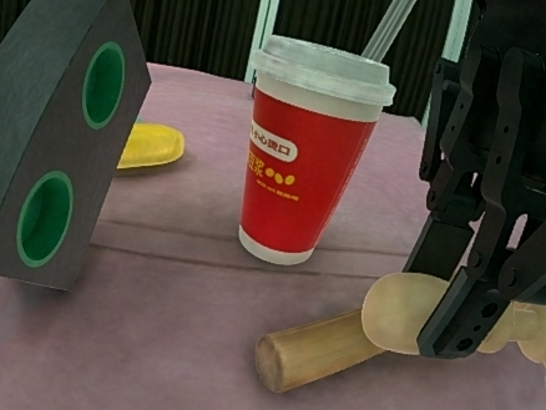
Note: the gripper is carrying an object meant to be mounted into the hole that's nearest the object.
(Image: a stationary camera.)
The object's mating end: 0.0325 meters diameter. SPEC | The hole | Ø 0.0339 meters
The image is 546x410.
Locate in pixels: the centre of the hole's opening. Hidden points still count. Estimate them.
(47, 219)
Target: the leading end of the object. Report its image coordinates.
(367, 306)
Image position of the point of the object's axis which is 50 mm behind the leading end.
(465, 320)
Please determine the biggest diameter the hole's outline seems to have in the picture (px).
87 px
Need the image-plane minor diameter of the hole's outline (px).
42 px
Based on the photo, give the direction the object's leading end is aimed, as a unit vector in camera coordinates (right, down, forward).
[-0.96, -0.23, 0.15]
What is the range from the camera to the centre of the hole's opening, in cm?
14.6 cm
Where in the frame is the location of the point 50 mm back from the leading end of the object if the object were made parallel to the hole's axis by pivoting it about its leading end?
(464, 320)
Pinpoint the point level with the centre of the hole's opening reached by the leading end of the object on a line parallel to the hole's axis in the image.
(63, 224)
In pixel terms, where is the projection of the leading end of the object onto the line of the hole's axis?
(381, 309)
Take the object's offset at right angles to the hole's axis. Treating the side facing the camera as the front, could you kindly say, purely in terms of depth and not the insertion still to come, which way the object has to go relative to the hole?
Toward the front
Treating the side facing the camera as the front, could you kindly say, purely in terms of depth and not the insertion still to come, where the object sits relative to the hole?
Behind it
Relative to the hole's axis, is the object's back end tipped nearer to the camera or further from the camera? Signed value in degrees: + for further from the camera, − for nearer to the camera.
-0.3
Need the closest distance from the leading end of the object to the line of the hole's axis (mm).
14.2 mm
